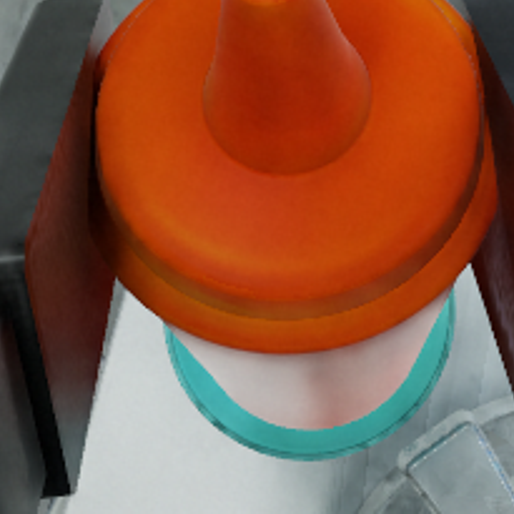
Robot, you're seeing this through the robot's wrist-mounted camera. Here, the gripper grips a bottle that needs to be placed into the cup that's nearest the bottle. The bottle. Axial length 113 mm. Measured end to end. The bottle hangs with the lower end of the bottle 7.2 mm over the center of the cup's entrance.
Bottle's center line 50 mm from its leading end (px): [304, 234]
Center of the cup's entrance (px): [310, 308]
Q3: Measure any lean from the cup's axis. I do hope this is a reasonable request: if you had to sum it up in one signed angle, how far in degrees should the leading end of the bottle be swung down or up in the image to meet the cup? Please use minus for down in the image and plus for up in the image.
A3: +15°
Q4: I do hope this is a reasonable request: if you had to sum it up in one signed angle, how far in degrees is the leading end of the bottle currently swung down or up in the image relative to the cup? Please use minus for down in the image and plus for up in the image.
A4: -15°
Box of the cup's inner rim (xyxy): [170, 169, 449, 453]
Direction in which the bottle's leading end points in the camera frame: [-0.03, 0.40, 0.92]
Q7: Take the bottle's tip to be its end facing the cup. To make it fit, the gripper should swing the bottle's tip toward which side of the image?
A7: Left
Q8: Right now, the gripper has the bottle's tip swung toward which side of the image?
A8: Right
